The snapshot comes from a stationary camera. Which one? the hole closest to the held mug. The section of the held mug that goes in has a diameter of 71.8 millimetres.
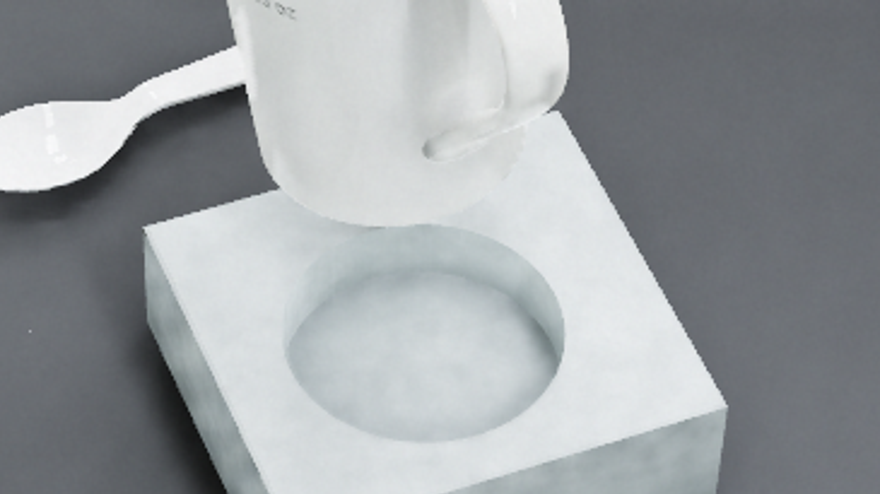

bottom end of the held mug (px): (393, 135)
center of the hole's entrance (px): (423, 331)
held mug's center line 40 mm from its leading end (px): (384, 19)
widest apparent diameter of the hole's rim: 284 px
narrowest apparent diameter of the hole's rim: 217 px
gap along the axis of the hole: 34 mm
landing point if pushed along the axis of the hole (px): (390, 221)
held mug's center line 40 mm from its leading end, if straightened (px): (396, 26)

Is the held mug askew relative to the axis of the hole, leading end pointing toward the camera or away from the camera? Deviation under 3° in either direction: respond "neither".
toward

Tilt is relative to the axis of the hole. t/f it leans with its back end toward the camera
false

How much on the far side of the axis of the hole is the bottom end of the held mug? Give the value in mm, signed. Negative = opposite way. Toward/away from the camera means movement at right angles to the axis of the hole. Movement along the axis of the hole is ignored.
37

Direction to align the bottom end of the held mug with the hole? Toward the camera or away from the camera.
toward
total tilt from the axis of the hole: 5.9°
